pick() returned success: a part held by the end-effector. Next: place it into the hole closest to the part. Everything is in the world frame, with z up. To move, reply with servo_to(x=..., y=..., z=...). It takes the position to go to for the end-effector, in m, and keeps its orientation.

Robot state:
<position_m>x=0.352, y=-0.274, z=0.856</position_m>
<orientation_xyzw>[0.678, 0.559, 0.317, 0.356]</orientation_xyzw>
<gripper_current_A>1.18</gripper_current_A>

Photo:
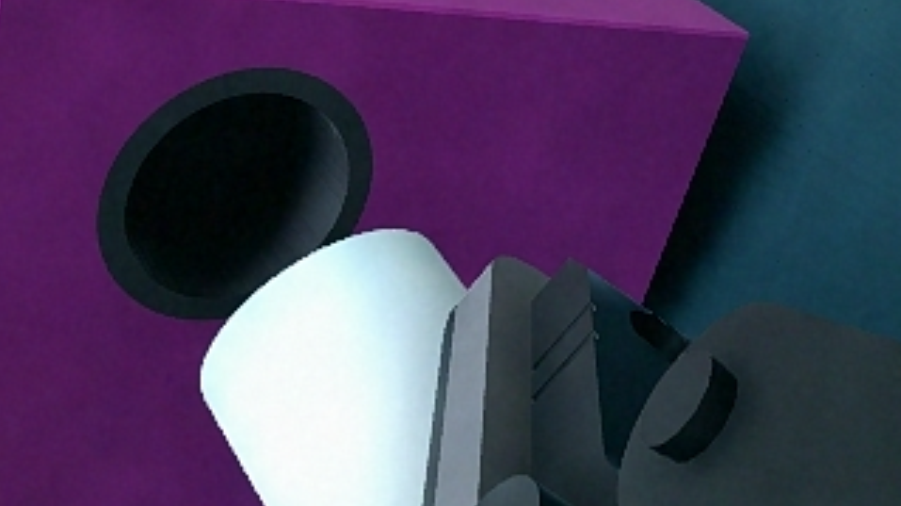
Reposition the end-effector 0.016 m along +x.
servo_to(x=0.368, y=-0.274, z=0.856)
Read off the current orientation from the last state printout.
[0.678, 0.559, 0.317, 0.356]
